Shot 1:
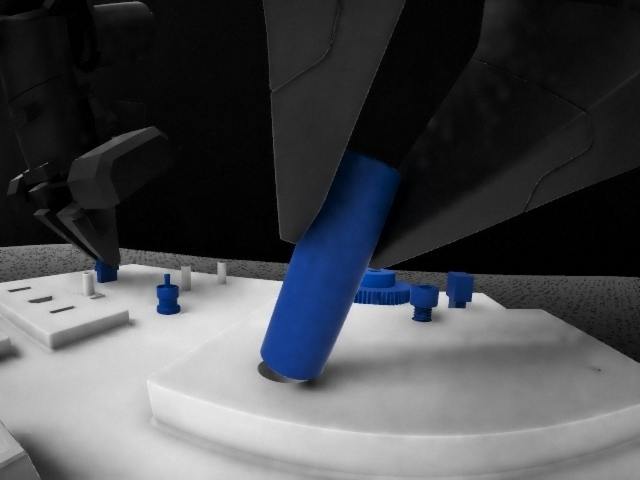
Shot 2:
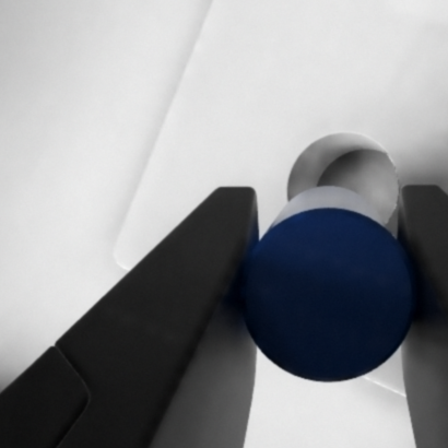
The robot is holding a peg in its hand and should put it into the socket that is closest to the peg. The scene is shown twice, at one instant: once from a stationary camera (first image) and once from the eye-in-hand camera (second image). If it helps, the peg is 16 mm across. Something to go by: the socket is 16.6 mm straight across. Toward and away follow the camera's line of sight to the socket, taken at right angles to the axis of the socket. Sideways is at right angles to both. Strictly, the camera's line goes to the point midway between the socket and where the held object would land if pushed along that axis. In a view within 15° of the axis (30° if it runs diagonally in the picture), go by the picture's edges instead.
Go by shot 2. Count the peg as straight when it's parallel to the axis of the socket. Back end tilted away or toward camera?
toward
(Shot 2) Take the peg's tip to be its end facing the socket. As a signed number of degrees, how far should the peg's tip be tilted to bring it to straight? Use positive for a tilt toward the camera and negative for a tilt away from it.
+19°
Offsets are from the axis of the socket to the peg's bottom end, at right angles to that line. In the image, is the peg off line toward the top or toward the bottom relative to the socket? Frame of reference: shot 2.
Toward the bottom
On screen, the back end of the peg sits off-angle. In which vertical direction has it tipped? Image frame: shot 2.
Down
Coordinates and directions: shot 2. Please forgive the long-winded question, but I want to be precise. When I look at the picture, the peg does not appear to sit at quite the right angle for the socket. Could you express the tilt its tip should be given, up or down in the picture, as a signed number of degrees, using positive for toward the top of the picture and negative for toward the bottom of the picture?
-4°
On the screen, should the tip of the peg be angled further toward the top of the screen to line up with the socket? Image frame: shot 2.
No
